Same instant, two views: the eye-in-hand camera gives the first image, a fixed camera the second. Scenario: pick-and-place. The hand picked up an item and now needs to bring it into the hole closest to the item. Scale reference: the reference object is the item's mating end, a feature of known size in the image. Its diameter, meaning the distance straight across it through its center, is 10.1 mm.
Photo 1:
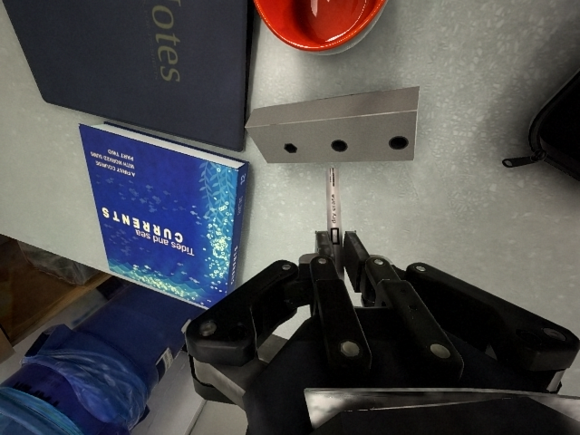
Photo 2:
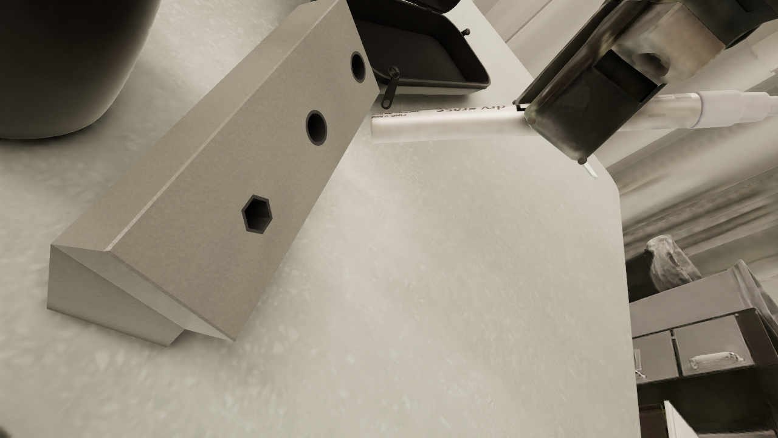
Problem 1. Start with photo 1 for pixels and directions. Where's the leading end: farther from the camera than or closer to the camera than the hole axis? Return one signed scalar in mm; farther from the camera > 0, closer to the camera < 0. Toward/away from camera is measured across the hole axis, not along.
1.8
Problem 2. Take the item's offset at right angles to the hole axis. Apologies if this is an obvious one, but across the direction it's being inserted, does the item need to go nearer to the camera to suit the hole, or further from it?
nearer
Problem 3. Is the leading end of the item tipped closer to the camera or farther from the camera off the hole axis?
Closer
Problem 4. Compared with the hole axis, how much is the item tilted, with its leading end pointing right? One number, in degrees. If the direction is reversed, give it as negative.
-15
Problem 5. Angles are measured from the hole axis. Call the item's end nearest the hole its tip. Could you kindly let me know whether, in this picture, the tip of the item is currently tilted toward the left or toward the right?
The tip is tilted toward the left.
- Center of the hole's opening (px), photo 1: (339, 146)
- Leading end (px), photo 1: (332, 170)
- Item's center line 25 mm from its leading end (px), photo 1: (333, 200)
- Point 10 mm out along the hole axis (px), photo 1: (336, 155)
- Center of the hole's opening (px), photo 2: (316, 128)
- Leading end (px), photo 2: (373, 128)
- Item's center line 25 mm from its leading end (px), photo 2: (445, 124)
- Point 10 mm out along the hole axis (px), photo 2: (338, 126)
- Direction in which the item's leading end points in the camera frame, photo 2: [-0.98, 0.01, 0.19]
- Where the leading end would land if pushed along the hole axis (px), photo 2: (317, 133)
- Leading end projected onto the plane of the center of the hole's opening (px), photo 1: (338, 147)
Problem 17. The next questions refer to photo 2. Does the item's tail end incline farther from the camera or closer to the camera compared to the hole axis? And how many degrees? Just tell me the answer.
16° farther
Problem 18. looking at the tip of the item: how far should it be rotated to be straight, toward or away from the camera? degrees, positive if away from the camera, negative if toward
+16°
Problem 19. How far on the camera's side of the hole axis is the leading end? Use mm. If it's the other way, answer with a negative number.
-0.2
